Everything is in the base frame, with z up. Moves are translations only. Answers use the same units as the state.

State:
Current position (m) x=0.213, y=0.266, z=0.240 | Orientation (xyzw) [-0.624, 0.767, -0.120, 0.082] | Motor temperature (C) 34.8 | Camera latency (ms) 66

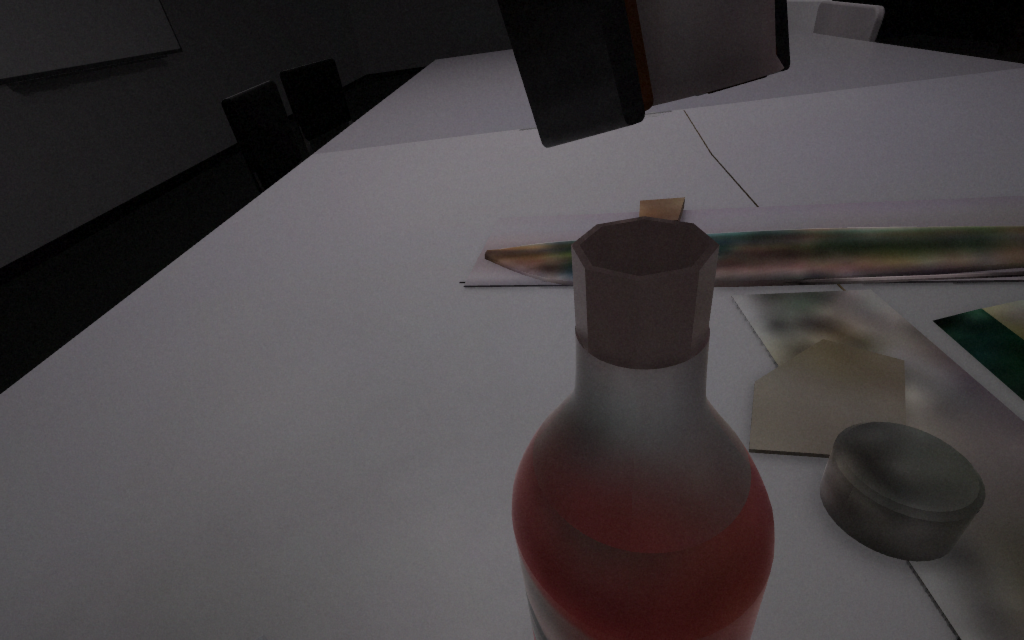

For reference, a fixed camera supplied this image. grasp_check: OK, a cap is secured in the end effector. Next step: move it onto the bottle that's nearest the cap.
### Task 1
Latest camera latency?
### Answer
66 ms
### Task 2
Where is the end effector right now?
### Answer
x=0.213, y=0.266, z=0.240
